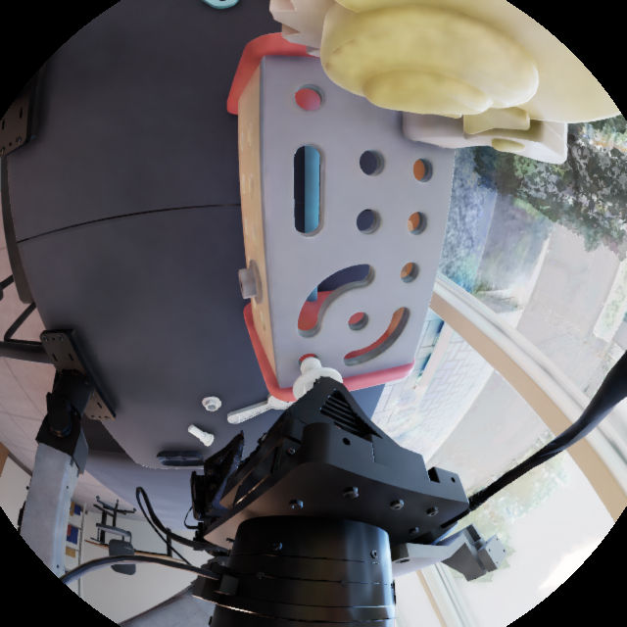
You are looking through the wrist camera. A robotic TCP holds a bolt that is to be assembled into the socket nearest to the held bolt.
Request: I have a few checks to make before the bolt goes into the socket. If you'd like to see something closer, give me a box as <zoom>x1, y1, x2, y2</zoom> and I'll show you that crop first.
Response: <zoom>260, 320, 360, 420</zoom>
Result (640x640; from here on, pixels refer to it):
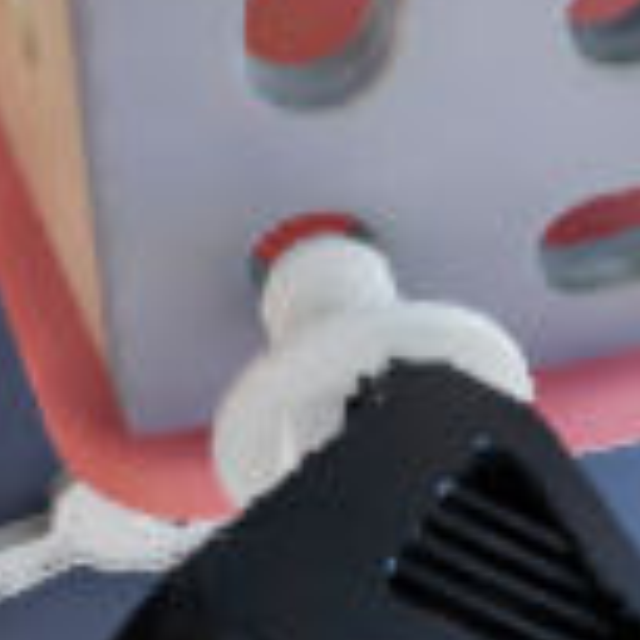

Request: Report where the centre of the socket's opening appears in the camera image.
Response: (312, 264)

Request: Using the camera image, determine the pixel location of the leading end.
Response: (320, 277)

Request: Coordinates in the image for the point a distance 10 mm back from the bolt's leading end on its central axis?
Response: (341, 336)

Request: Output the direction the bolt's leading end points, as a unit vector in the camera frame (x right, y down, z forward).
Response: [-0.24, -0.51, 0.83]

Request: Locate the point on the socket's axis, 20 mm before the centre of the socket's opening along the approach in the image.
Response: (356, 388)

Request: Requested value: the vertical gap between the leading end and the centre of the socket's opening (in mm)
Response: 0.6 mm

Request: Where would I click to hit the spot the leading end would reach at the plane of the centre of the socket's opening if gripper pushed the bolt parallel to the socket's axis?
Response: (319, 274)
